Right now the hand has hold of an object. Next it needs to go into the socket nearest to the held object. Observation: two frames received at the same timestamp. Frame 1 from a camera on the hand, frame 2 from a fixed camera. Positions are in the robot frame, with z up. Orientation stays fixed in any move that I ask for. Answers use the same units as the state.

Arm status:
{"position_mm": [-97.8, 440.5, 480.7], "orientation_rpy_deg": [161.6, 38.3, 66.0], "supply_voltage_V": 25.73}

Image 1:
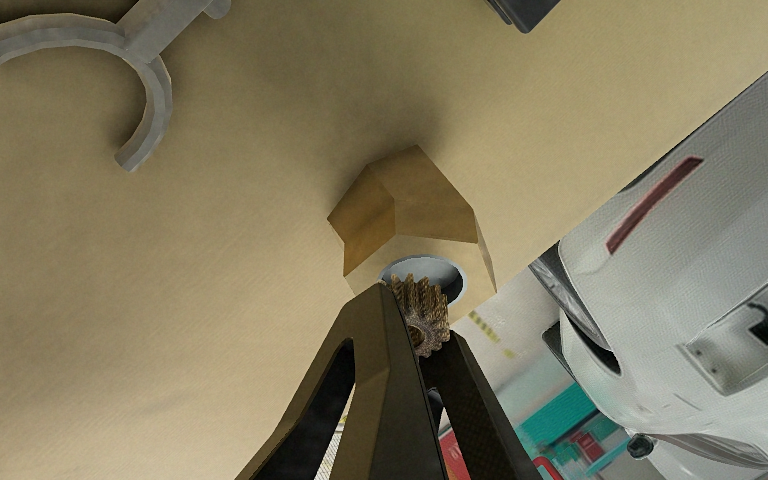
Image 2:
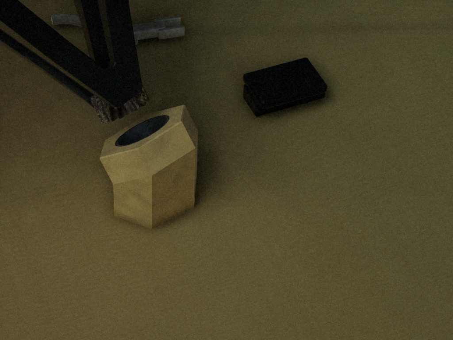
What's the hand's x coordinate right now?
-97.8

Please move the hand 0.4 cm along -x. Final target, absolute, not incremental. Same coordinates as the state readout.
[-101.8, 440.5, 480.7]
